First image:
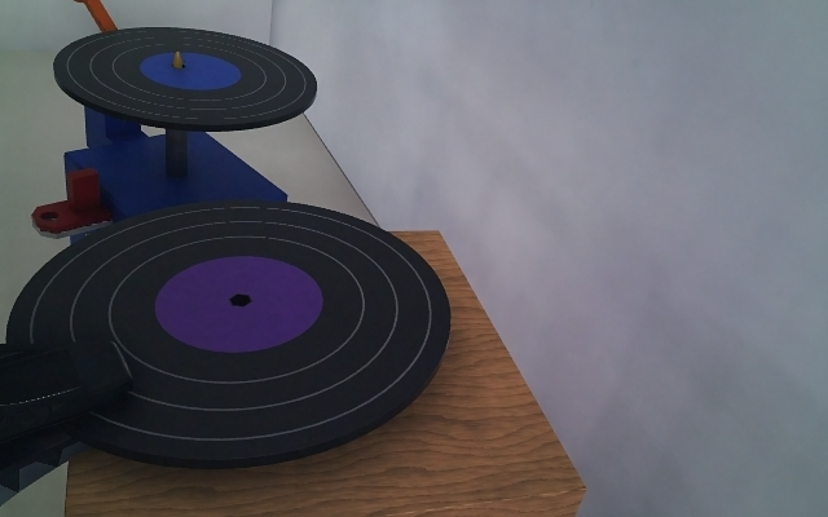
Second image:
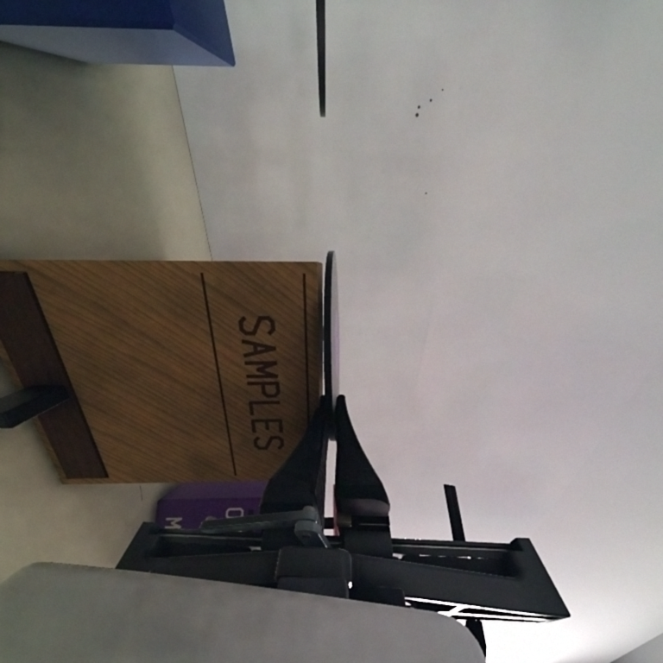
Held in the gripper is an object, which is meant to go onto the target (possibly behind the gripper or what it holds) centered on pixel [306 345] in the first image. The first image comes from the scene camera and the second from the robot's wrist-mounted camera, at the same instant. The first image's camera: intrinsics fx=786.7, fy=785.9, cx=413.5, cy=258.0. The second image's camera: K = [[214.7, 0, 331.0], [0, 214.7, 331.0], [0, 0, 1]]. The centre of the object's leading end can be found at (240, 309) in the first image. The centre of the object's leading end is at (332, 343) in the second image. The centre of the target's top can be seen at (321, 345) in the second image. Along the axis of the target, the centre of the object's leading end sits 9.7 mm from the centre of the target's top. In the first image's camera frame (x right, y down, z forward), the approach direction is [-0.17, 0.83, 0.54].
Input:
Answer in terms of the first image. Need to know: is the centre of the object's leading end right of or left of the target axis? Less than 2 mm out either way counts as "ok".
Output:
left
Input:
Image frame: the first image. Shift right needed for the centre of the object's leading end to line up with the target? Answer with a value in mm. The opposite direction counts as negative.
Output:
24.4
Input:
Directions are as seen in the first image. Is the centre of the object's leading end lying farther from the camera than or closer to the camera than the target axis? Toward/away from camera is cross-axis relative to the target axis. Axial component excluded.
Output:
farther
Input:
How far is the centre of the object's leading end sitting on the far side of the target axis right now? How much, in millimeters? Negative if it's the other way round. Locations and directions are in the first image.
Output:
5.8
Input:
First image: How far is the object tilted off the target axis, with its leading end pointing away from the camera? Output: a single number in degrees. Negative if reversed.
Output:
-1
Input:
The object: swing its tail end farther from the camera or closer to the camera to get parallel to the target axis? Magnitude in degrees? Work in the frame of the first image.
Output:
1° closer
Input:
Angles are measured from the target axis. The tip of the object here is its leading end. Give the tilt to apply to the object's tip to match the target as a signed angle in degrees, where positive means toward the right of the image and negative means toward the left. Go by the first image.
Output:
-5°
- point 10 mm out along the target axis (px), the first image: (309, 324)
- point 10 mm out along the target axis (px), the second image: (331, 345)
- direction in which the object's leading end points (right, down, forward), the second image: [-1.00, 0.01, 0.06]
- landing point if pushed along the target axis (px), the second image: (321, 343)
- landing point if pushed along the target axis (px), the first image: (239, 330)
